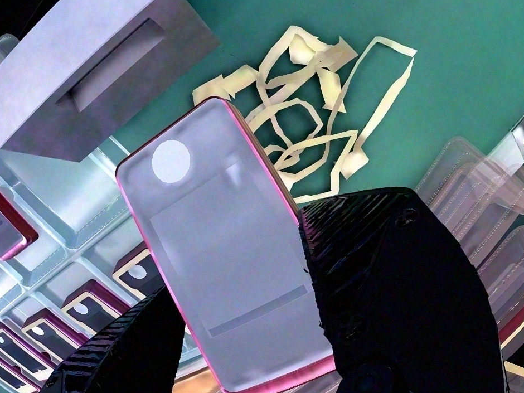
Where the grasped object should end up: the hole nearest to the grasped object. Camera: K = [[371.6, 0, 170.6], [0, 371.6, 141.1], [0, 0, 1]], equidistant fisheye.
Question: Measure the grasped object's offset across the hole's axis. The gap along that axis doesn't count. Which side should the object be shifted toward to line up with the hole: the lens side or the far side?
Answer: the lens side
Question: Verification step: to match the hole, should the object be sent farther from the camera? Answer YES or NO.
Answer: NO
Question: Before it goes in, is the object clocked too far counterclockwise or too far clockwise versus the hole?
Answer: counterclockwise
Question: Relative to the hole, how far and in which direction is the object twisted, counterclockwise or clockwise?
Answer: It's twisted 2° counterclockwise.
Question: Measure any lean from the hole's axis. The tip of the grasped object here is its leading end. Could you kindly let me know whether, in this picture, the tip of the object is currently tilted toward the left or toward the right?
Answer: The tip is tilted toward the right.
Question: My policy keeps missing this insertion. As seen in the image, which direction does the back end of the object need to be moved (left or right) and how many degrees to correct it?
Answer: Right, 4 degrees
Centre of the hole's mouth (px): (110, 68)
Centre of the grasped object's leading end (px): (170, 134)
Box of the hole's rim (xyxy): [53, 16, 168, 113]
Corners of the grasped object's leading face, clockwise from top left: (113, 165), (213, 91), (228, 102), (136, 169)
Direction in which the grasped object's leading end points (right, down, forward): [-0.44, -0.82, 0.37]
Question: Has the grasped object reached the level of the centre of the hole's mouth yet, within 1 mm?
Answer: No
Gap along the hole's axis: 35.8 mm
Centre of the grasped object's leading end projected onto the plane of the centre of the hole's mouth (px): (129, 68)
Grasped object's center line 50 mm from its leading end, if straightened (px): (241, 246)
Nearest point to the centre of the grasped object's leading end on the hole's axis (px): (152, 136)
